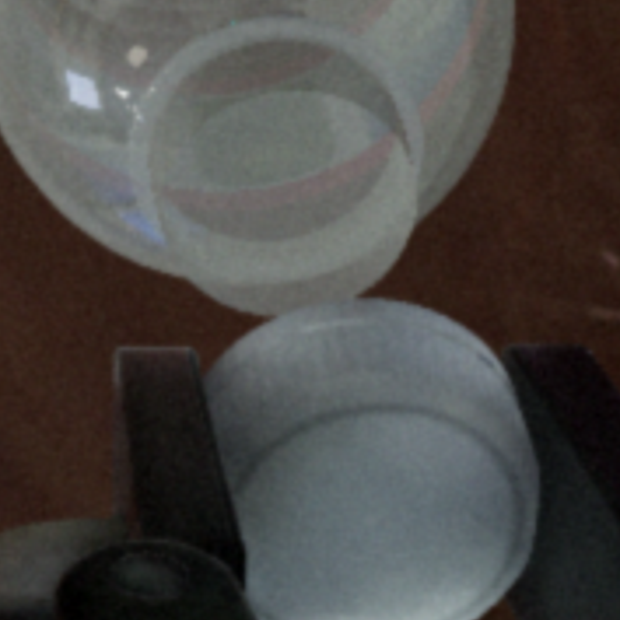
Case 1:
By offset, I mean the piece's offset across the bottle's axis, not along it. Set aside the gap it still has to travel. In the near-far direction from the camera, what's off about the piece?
It's too far from the camera.
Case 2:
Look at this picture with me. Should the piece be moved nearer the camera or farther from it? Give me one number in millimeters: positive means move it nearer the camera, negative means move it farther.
+8.1 mm
